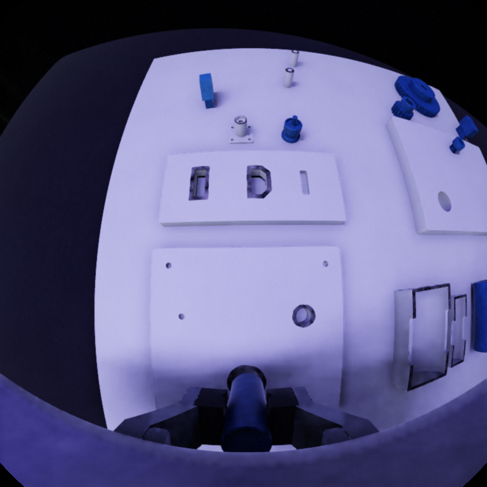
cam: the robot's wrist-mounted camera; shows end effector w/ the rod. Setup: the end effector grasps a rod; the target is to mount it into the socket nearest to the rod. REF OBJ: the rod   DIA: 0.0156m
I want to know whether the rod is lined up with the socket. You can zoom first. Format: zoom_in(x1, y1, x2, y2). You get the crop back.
zoom_in(180, 340, 310, 470)
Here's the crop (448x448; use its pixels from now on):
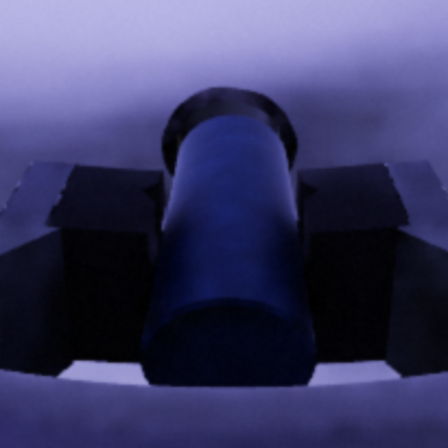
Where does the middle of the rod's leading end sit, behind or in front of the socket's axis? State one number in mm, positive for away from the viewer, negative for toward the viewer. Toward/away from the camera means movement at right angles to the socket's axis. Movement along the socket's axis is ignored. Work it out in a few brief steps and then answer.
Leading end at (232, 161), socket at (229, 148)
Gap along the axis ≈ 13.4 mm
Pushed straight in, it lands at (232, 129)
Its miss has a component of 18.8 px toward the viewer
Scale that way ≈ 5.44 px/mm
Offset = 18.8 / 5.44 = 3.5 mm
Answer: -3.5
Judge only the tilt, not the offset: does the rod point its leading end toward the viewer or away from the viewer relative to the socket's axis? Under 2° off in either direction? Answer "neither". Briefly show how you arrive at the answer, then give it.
If it were straight, the rod would be seen about 23° from end-on
It's seen about 24° from end-on
Its back end leans 24 - 23 = 1° away from the viewer, so its leading end points toward the viewer
Answer: neither
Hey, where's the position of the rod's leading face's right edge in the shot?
(286, 160)
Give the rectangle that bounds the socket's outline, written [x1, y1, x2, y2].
[176, 101, 283, 193]
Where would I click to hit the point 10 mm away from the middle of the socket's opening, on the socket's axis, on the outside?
(229, 172)
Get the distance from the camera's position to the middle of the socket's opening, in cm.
13.3 cm
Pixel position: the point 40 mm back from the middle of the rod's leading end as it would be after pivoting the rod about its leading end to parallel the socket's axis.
(231, 308)
